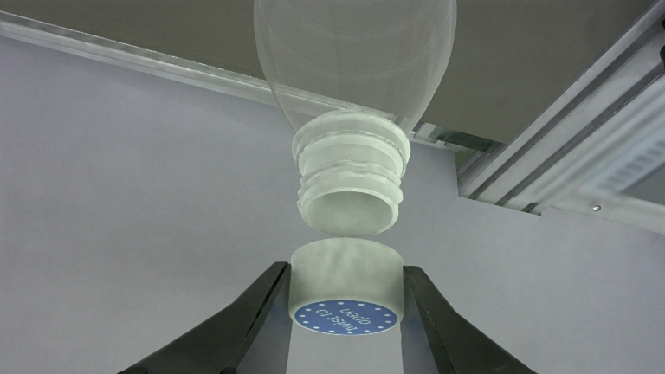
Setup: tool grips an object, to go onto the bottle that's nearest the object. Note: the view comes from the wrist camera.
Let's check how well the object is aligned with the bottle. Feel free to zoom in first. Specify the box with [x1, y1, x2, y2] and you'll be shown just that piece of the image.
[230, 110, 470, 350]
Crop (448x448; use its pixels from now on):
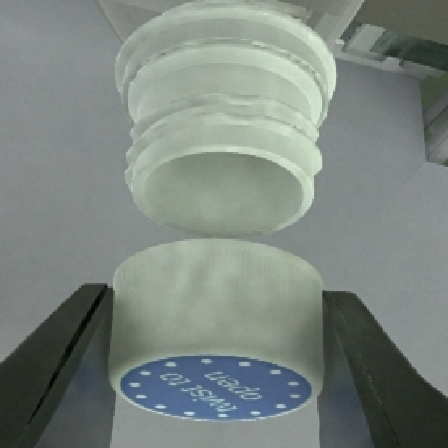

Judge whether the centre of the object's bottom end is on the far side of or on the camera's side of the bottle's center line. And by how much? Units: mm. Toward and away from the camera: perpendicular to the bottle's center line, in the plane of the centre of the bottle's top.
15.0 mm to the far side

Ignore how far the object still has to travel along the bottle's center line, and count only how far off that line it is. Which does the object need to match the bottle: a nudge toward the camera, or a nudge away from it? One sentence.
It needs a nudge toward the camera.

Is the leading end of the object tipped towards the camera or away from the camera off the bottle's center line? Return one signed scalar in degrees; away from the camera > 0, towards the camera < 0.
-1

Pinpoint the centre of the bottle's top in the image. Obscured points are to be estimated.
[222, 197]

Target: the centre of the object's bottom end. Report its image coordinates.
[218, 286]

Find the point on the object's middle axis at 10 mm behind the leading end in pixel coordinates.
[216, 352]

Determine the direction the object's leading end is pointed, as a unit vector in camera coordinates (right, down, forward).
[0.04, -0.84, 0.54]

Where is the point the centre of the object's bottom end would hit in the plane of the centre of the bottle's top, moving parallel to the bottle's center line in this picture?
[219, 248]

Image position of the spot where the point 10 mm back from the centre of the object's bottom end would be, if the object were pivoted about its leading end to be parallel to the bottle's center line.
[216, 351]

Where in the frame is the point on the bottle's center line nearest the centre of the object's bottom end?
[221, 237]

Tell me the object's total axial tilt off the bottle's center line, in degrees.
1
